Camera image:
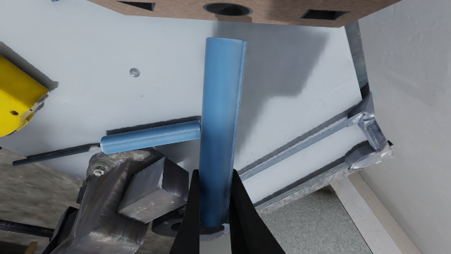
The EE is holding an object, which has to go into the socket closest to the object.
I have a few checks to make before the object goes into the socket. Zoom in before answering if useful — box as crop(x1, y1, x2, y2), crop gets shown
crop(110, 0, 330, 220)
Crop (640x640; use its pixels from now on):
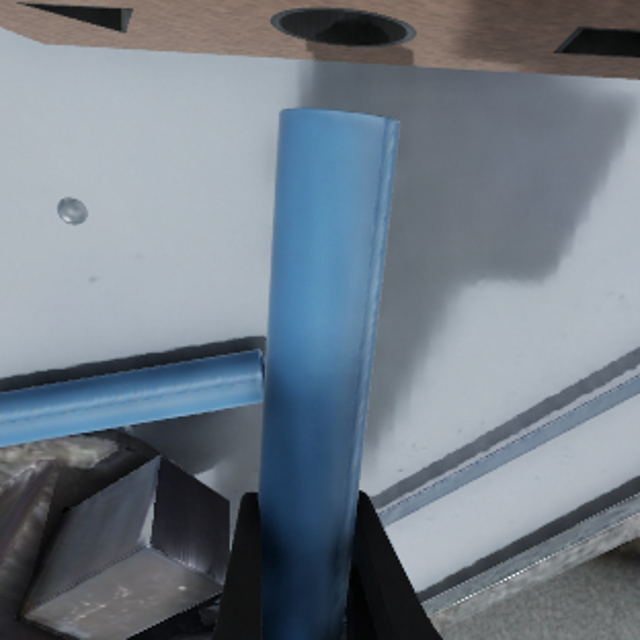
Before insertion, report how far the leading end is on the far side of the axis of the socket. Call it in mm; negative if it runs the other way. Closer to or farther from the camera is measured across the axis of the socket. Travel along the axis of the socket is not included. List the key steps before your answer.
Leading end at (339, 117), socket at (343, 29)
Gap along the axis ≈ 14.4 mm
Pushed straight in, it lands at (346, 24)
Its miss has a component of 4.7 px nearer to the camera
Scale that way ≈ 1.49 px/mm
Offset = 4.7 / 1.49 = 3.2 mm
Answer: -3.2
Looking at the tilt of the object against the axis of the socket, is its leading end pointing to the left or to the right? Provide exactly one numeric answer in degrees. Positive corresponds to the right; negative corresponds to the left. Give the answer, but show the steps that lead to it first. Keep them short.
Leading end at (339, 117)
50 mm back along its center line: (317, 382)
If it were straight, that would be at (320, 382)
The difference has a component of 2.7 px to the left
At about 4.91 px/mm, that's 2.7 / 4.91 = 0.5 mm
Its rear end leans asin(0.5 / 50) = 1° that way, so its leading end points to the right
Answer: 1
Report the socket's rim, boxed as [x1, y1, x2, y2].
[279, 10, 407, 44]
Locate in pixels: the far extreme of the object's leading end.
(339, 123)
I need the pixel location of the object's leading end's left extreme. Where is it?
(279, 111)
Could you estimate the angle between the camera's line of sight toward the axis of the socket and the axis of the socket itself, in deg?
77°
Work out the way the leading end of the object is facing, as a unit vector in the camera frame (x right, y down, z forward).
[0.09, -0.95, -0.31]
